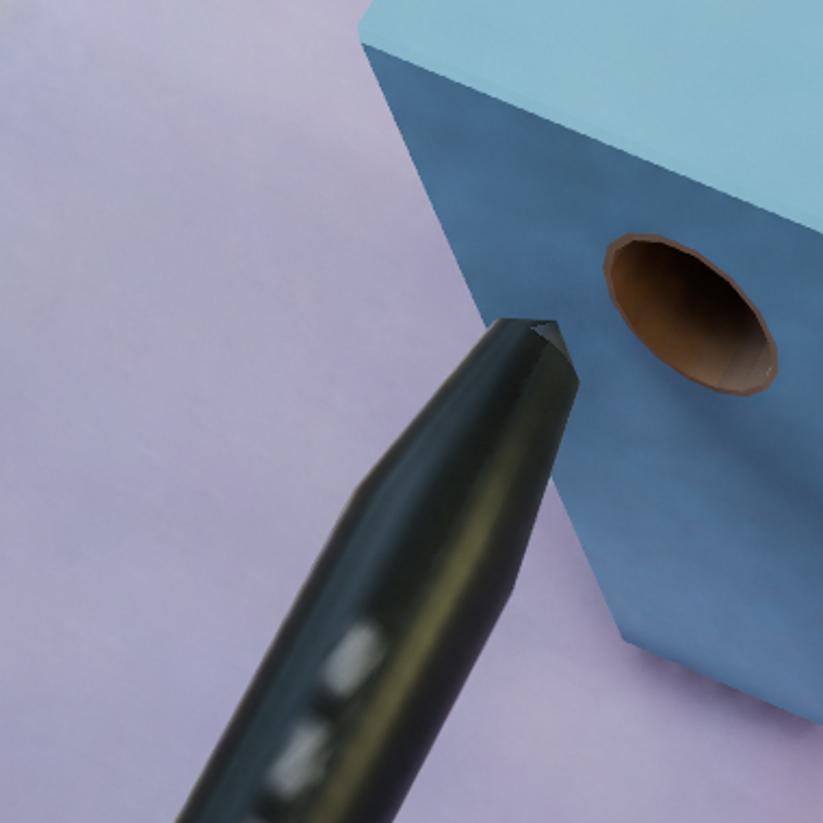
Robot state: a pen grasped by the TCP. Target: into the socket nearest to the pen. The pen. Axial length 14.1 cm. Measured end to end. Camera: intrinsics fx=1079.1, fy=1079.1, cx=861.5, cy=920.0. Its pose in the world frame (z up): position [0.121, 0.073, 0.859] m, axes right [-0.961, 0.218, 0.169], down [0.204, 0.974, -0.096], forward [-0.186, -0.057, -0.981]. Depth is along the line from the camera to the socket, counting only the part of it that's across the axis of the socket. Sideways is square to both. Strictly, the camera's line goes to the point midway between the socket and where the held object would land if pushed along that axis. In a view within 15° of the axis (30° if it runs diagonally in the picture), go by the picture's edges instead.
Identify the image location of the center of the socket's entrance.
(691, 321)
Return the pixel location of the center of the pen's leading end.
(556, 319)
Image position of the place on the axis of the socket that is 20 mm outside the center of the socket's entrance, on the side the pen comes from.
(559, 579)
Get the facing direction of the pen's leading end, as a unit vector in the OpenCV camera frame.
[0.43, -0.90, 0.10]
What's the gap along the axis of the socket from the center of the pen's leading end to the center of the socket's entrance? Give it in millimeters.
3.6 mm
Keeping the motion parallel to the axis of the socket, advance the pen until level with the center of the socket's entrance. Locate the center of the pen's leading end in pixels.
(580, 275)
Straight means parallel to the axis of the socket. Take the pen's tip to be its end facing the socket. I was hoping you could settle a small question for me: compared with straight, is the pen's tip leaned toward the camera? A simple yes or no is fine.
Yes
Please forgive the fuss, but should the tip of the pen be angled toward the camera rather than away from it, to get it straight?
No
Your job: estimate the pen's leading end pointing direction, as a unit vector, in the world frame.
[-0.61, -0.79, 0.06]
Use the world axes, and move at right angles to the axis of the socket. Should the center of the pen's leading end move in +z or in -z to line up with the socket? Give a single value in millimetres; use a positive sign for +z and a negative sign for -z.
+1.2
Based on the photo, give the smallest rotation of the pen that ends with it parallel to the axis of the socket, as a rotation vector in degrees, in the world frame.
[3, -2, 1]
